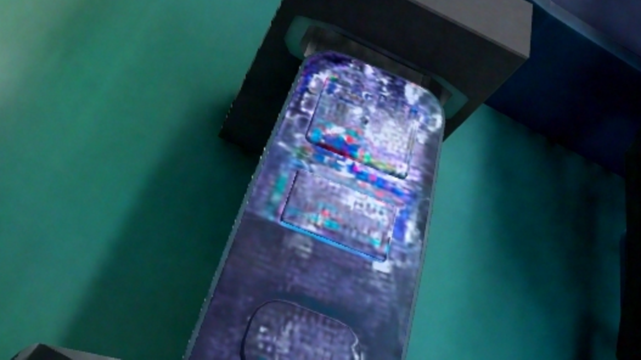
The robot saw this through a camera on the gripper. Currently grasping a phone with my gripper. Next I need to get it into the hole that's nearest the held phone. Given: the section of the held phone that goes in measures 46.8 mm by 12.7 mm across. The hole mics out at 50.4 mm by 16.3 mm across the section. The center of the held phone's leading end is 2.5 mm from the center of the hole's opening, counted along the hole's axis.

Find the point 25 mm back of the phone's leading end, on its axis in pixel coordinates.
(359, 134)
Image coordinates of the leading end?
(376, 76)
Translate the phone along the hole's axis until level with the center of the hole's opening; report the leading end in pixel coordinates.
(377, 71)
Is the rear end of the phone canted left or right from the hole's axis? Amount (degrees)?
0.6° left
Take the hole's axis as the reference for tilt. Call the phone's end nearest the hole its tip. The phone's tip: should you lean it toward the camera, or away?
toward
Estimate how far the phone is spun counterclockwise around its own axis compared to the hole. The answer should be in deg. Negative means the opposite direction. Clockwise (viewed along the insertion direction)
+5.8
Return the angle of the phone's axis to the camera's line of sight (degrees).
43.3
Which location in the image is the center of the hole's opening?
(374, 70)
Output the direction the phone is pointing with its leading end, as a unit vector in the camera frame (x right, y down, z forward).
[0.26, -0.73, 0.63]
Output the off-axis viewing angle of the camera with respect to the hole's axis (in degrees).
45.0
